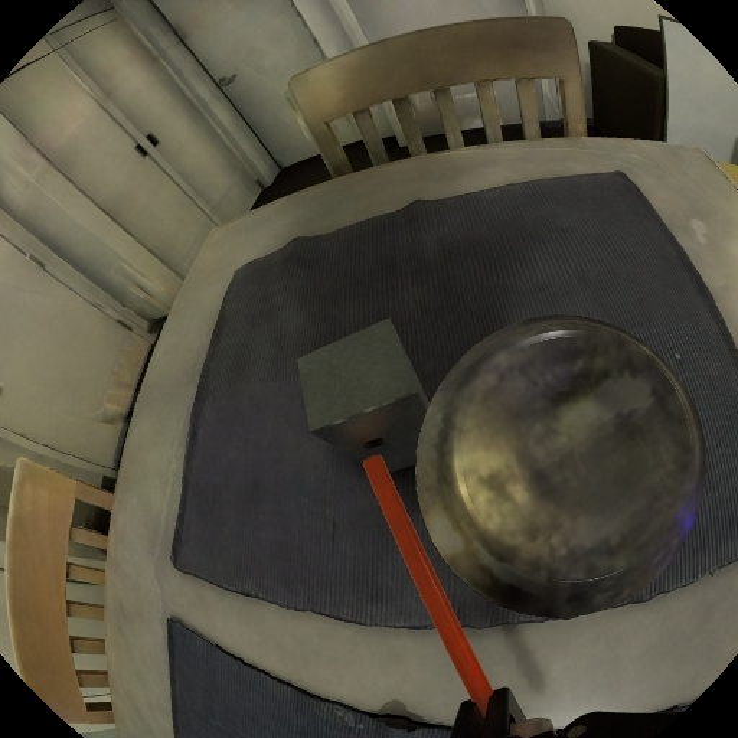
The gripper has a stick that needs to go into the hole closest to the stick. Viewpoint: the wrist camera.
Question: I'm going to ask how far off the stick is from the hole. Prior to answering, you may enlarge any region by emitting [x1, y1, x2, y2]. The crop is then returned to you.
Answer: [310, 380, 460, 530]
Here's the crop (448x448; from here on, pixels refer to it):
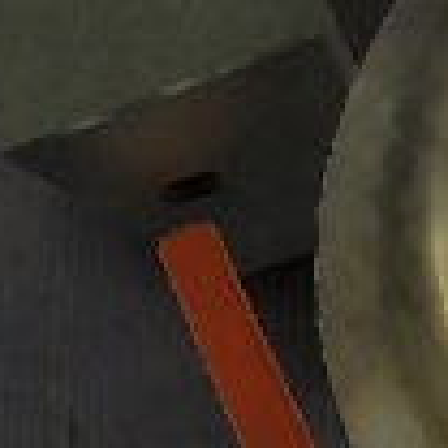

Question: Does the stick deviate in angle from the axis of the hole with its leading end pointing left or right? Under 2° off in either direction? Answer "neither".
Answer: Left

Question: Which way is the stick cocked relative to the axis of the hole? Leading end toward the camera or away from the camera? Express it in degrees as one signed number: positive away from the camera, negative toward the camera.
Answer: 3.7

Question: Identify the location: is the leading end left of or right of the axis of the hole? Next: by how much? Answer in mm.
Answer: Left, 2.5 mm

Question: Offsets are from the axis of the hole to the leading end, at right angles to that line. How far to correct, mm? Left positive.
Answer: -2.5 mm
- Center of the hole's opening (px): (191, 188)
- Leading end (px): (185, 237)
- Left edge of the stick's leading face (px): (157, 249)
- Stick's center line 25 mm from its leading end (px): (260, 406)
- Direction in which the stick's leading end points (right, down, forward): [-0.37, -0.74, 0.57]
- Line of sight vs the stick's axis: 70.4°
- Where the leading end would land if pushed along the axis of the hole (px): (173, 194)
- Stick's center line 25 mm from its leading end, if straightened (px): (236, 416)
